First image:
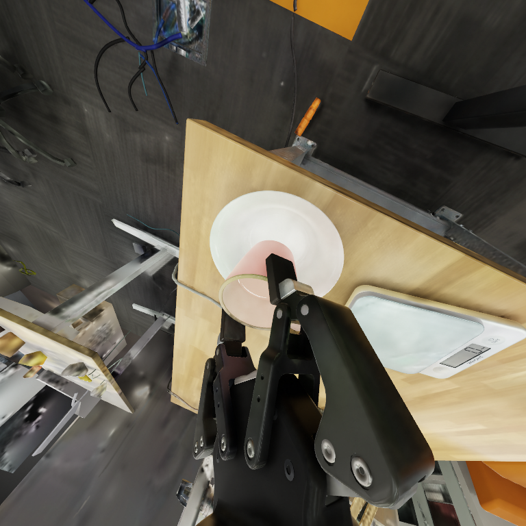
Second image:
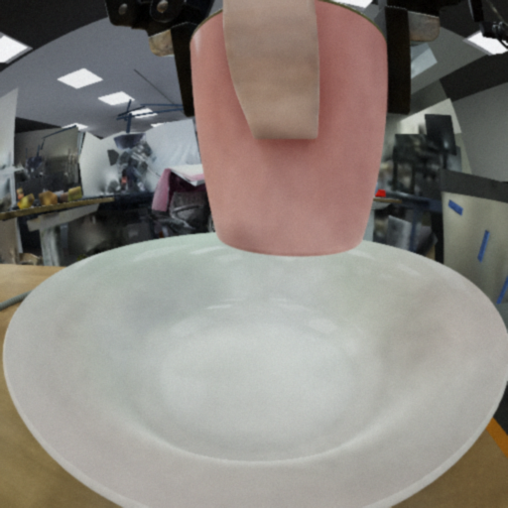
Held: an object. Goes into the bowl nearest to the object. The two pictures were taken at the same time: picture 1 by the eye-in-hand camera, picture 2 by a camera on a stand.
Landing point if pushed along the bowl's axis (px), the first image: (273, 254)
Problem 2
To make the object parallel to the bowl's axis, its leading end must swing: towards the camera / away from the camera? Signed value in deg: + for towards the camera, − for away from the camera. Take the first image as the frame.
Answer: -0.2
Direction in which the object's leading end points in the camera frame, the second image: [0.01, 0.95, 0.30]
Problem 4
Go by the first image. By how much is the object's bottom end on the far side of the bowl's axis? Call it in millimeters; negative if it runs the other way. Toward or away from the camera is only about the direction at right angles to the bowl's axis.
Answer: -11
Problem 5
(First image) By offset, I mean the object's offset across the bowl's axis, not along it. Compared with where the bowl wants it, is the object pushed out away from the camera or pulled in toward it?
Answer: Pulled in
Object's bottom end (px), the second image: (289, 236)
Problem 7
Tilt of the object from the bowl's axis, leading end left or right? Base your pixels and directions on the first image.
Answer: Left
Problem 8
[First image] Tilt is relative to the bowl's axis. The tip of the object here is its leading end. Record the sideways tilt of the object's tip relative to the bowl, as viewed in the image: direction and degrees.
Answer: Left, 3.1°
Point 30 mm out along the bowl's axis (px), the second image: (256, 179)
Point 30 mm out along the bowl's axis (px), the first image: (264, 277)
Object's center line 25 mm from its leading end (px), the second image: (290, 162)
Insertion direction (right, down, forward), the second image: [0.00, 0.97, 0.25]
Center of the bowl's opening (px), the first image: (270, 261)
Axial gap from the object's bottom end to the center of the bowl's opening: 11 mm
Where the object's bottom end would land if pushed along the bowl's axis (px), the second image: (288, 266)
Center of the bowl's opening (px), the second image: (256, 267)
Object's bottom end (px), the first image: (271, 259)
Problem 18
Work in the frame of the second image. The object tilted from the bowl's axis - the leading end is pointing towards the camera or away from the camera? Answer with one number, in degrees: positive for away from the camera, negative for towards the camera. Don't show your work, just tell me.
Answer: 3.1
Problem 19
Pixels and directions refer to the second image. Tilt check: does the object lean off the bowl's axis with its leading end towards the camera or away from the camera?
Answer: Away
